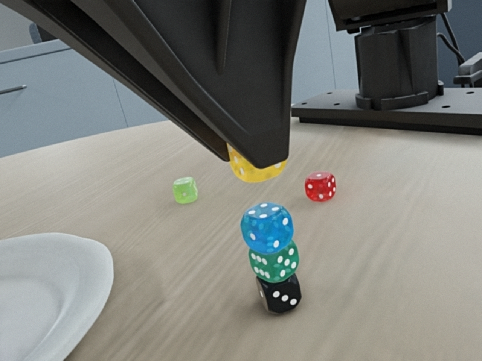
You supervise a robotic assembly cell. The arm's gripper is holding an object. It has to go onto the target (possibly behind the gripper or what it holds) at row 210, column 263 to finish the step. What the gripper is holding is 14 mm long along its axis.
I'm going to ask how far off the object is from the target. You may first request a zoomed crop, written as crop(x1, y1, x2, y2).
crop(180, 120, 350, 290)
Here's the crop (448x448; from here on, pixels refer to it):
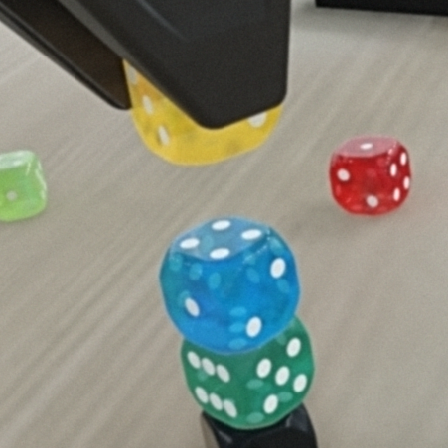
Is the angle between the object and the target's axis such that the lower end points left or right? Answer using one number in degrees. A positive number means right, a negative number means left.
-1
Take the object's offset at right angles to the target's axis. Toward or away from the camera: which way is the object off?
Toward the camera
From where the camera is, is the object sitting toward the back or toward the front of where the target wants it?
front
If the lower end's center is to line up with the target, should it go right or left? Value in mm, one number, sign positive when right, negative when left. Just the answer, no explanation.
-1.2
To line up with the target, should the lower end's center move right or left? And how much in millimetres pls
1.2 mm left
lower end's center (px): (211, 142)
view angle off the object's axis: 69°
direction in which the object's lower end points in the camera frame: [0.18, 0.91, 0.36]
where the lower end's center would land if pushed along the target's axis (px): (237, 274)
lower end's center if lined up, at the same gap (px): (195, 114)
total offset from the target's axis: 11.1 mm
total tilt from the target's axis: 1°
